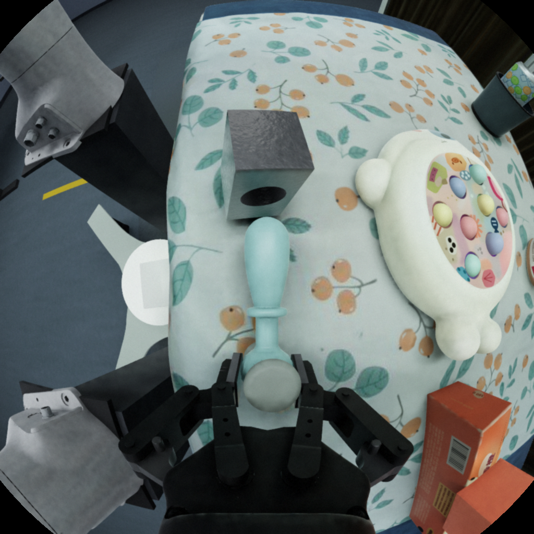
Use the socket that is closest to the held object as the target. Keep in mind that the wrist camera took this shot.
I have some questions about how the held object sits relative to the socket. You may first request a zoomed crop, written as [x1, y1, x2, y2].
[160, 160, 410, 410]
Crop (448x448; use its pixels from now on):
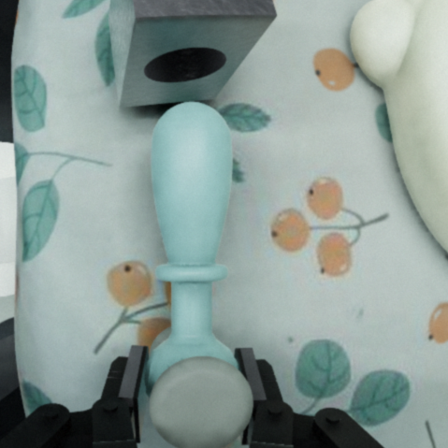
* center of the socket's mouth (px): [185, 66]
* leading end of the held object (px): [191, 103]
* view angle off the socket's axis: 66°
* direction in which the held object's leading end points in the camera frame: [0.01, -0.99, 0.13]
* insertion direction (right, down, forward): [-0.17, -0.98, 0.13]
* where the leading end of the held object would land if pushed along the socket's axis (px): [186, 74]

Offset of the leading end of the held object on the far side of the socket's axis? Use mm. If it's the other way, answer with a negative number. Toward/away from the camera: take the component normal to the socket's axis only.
8.7

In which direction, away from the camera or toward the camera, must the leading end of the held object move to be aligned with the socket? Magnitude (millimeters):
toward, 8.7 mm

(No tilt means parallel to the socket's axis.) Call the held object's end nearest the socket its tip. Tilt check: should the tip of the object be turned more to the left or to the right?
left

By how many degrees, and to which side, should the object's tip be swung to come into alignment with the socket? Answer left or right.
10 degrees, left
